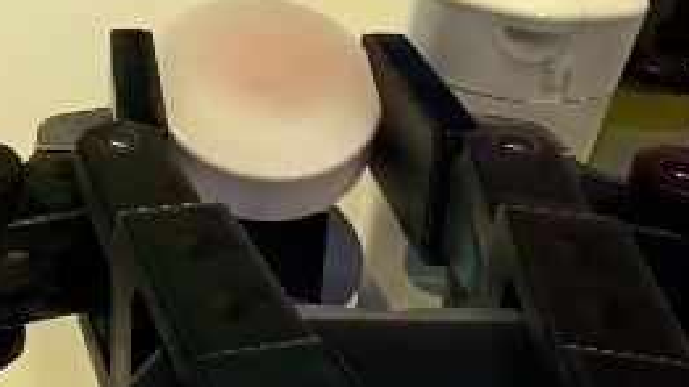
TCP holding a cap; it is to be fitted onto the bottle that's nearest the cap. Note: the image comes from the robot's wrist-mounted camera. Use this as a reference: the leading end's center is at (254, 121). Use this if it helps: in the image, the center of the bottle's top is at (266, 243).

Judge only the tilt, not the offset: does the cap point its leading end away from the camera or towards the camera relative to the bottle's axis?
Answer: away

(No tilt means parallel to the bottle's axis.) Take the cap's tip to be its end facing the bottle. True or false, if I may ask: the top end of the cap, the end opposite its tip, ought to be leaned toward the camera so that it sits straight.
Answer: False

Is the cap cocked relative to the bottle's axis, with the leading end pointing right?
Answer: no

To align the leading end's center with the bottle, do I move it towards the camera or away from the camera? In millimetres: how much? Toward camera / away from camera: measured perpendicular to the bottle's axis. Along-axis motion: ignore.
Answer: towards, 5 mm

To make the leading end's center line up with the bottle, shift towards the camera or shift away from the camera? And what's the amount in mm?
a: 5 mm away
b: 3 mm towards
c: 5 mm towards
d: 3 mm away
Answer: c

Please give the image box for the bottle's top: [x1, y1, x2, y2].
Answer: [172, 173, 362, 326]

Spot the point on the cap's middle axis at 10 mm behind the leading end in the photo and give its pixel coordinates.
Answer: (261, 85)

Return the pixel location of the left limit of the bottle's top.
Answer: (173, 224)

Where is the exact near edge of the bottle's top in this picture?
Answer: (257, 324)

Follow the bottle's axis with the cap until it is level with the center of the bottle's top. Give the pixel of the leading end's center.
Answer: (243, 215)

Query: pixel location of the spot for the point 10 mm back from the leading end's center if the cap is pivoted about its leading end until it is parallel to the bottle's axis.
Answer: (260, 77)

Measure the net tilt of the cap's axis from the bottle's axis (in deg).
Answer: 10°
